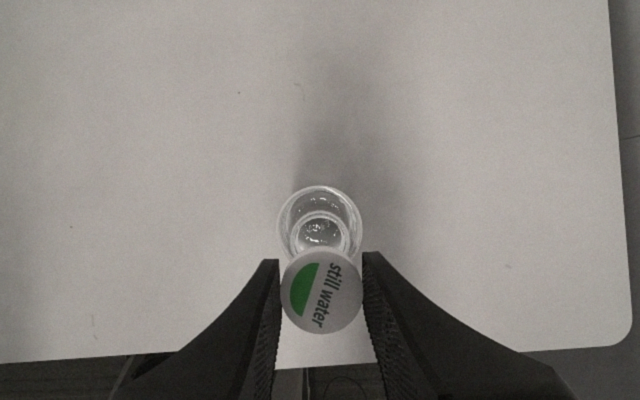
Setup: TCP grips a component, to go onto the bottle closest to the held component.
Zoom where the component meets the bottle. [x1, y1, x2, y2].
[250, 190, 450, 390]
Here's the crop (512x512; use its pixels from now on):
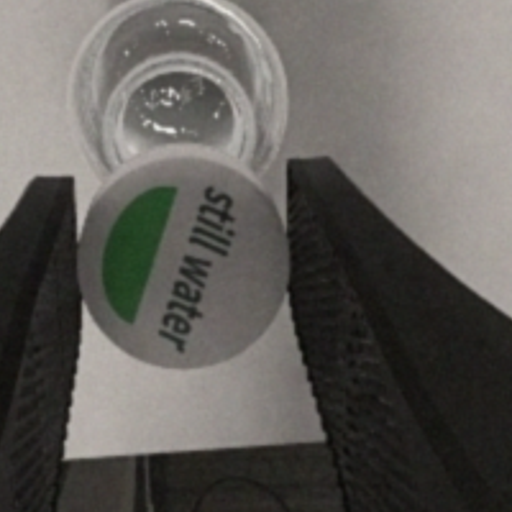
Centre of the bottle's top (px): [179, 134]
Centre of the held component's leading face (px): [182, 241]
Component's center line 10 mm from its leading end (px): [183, 261]
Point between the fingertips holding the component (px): [181, 226]
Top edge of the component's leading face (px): [182, 142]
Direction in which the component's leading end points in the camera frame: [0.00, -0.01, 1.00]
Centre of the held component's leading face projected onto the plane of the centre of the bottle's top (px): [182, 224]

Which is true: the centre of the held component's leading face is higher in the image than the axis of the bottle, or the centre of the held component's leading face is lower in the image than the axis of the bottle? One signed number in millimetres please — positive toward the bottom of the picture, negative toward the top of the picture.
15.4

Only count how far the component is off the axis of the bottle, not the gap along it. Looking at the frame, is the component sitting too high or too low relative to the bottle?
Too low
